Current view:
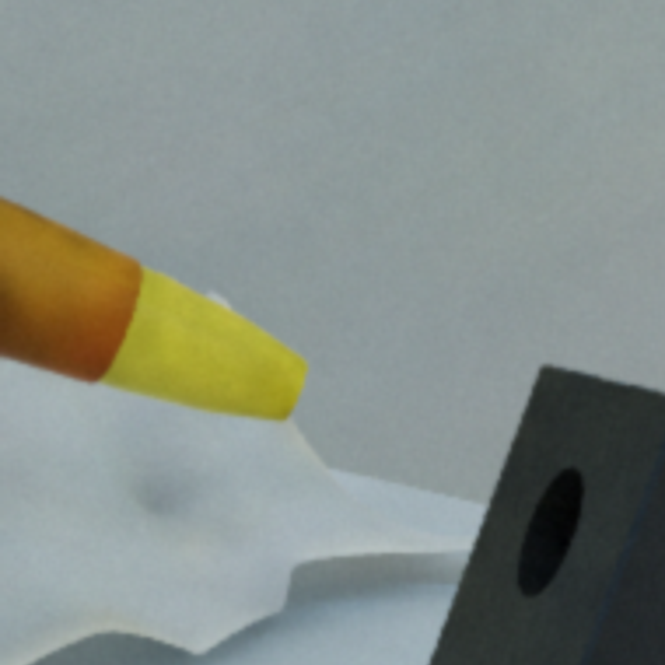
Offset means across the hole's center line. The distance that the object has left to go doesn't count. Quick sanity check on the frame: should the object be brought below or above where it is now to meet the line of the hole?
Below
